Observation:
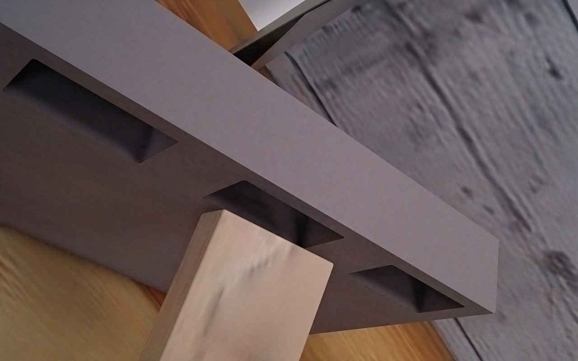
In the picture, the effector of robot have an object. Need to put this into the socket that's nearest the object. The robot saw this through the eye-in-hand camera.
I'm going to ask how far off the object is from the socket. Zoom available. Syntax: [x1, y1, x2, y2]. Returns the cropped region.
[150, 61, 450, 361]
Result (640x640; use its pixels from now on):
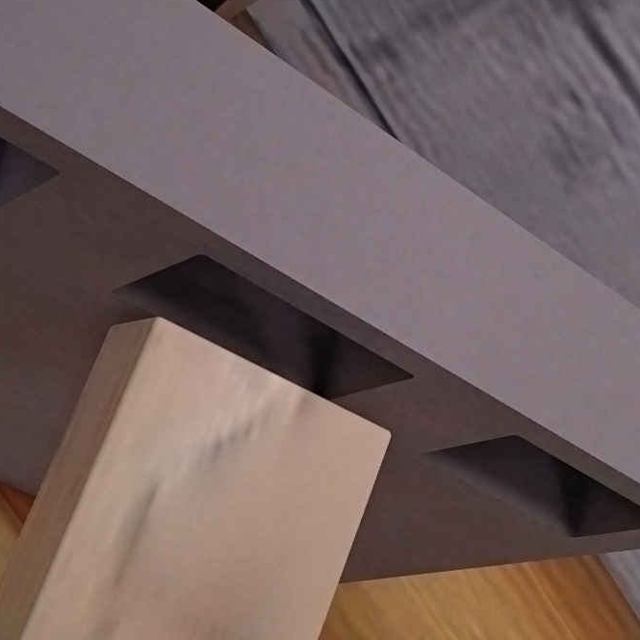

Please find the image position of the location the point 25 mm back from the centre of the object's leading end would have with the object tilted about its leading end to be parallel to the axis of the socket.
(198, 609)

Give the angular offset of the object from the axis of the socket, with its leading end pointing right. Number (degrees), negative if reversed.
9

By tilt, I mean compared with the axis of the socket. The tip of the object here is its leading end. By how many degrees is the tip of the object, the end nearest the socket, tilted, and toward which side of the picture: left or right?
9° to the right

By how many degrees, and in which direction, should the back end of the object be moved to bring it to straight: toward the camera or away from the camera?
11°, toward the camera

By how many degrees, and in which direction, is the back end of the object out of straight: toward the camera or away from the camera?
11°, away from the camera

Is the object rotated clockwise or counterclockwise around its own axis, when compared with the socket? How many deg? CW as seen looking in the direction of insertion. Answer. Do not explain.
Counterclockwise, 10°

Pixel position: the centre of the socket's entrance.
(265, 334)

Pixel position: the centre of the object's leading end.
(251, 377)

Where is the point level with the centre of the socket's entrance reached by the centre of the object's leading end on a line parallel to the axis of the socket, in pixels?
(263, 326)

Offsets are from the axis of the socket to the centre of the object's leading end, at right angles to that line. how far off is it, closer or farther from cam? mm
closer, 2 mm

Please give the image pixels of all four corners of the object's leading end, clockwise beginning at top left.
(110, 323), (158, 313), (395, 431), (330, 431)

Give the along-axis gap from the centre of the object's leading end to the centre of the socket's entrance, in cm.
0.6 cm

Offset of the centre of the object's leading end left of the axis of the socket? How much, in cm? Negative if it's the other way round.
0.0
